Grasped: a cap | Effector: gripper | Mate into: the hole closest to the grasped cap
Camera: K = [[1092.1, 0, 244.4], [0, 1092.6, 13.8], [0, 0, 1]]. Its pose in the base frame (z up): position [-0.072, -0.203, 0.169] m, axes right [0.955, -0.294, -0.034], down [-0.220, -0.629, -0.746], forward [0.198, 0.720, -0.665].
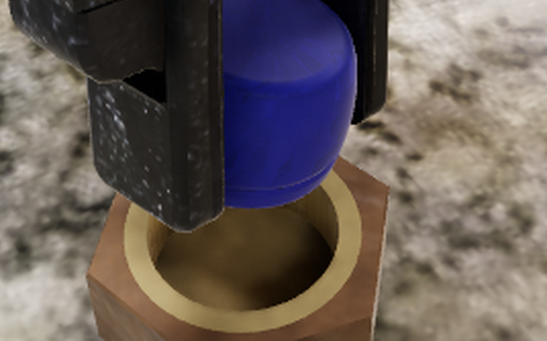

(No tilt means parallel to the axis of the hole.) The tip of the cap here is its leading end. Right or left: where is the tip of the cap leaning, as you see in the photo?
left
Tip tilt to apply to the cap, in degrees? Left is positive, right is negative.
-10°
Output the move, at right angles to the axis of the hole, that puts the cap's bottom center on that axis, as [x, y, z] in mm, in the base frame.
[0.2, 1.7, 0.0]
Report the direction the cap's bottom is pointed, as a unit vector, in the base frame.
[-0.18, -0.02, -0.98]
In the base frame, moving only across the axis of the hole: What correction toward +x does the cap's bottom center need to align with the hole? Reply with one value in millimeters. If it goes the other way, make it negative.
0.2
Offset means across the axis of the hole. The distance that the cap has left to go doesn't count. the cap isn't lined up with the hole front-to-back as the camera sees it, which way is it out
forward, toward the camera
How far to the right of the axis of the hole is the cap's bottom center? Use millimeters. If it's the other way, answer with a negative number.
0.2
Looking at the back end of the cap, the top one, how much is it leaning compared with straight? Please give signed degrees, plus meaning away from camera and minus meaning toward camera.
+4°
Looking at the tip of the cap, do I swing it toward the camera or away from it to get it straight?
Away
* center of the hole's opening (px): [242, 227]
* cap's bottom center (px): [238, 140]
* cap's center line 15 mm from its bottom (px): [251, 67]
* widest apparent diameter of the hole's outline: 193 px
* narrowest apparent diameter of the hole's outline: 156 px
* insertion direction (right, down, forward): [0.03, 0.75, 0.67]
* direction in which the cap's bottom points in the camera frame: [-0.13, 0.79, 0.60]
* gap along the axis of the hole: 24.0 mm
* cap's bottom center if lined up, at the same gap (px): [237, 132]
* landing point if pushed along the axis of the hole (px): [243, 235]
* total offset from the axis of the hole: 1.7 mm
